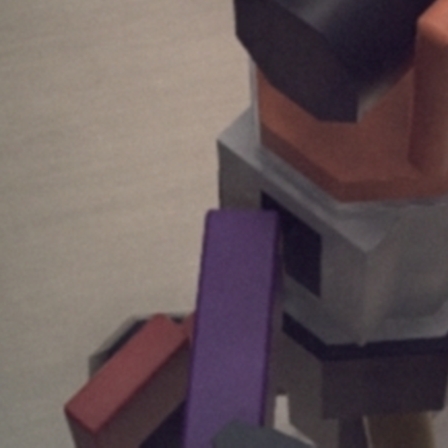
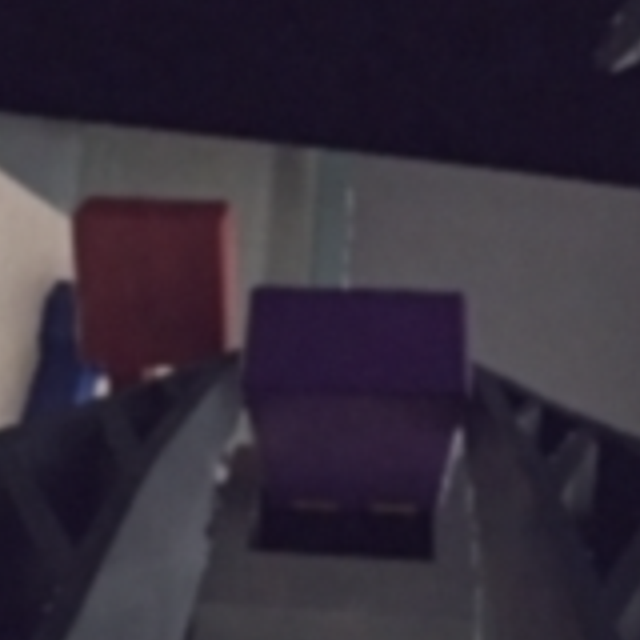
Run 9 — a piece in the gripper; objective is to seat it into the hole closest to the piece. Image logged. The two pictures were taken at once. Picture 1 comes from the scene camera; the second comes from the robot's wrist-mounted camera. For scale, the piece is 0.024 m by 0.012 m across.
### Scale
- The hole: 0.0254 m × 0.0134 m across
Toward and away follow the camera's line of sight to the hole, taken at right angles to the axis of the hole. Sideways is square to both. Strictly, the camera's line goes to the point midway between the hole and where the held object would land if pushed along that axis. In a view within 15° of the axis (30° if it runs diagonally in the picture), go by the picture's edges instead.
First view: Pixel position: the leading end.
(247, 242)
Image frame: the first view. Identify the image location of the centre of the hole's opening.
(291, 247)
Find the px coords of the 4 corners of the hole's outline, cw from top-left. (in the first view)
(259, 187), (322, 235), (321, 303), (262, 257)
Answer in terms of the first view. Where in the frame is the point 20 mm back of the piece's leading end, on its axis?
(237, 353)
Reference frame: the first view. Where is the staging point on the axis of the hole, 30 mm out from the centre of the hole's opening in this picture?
(167, 375)
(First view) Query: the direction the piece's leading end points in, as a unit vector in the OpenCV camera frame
[0.02, -0.84, 0.54]
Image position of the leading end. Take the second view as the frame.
(356, 467)
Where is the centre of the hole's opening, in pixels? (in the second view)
(343, 521)
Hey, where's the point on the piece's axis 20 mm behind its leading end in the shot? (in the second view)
(356, 424)
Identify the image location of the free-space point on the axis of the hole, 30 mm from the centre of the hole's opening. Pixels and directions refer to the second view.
(344, 330)
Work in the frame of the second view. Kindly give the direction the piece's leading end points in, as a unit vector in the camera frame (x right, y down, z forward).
[0.02, 0.59, 0.80]
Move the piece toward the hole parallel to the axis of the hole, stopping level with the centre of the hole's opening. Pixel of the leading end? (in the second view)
(355, 495)
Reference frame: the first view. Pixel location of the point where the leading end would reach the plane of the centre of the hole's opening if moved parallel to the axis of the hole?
(266, 223)
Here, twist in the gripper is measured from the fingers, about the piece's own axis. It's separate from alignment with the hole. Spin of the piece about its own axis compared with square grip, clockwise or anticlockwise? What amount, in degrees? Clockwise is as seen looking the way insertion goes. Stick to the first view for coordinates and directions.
1 degree anticlockwise
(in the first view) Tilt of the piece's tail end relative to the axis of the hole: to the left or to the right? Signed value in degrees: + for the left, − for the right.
-34
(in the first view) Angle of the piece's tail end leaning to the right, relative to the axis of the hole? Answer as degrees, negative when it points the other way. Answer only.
34
